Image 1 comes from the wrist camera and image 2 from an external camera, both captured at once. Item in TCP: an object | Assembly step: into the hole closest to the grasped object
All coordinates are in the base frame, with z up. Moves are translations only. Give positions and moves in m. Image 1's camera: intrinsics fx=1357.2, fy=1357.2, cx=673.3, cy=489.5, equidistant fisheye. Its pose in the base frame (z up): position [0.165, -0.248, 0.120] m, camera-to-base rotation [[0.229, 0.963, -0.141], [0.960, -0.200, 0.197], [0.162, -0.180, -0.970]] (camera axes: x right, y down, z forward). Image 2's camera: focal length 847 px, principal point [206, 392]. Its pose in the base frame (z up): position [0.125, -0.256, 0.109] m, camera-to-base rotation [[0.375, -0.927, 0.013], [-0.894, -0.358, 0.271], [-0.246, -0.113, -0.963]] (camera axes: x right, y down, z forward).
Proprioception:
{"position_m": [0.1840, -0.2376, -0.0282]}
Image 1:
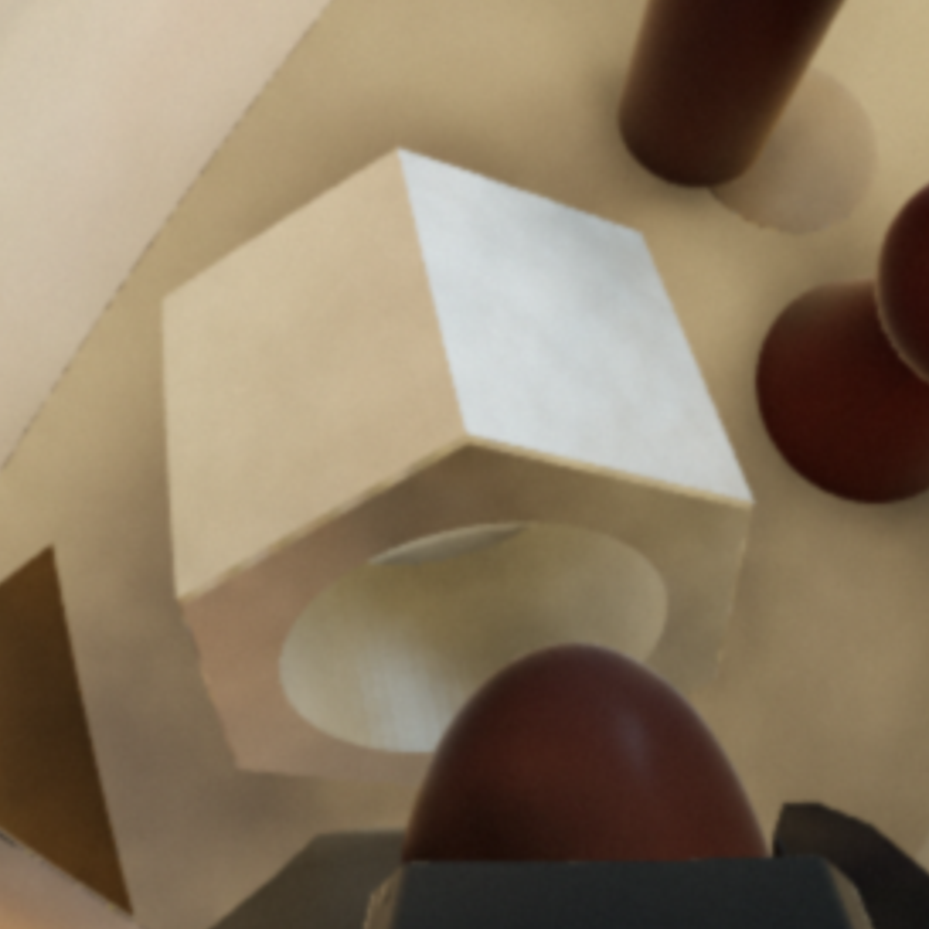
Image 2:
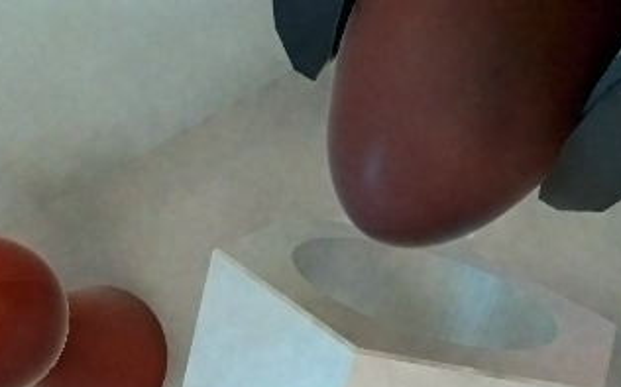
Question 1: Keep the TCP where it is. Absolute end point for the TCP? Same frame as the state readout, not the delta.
[0.1840, -0.2376, -0.0282]
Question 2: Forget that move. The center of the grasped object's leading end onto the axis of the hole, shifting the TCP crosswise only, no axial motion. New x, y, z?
[0.1878, -0.2464, -0.0348]
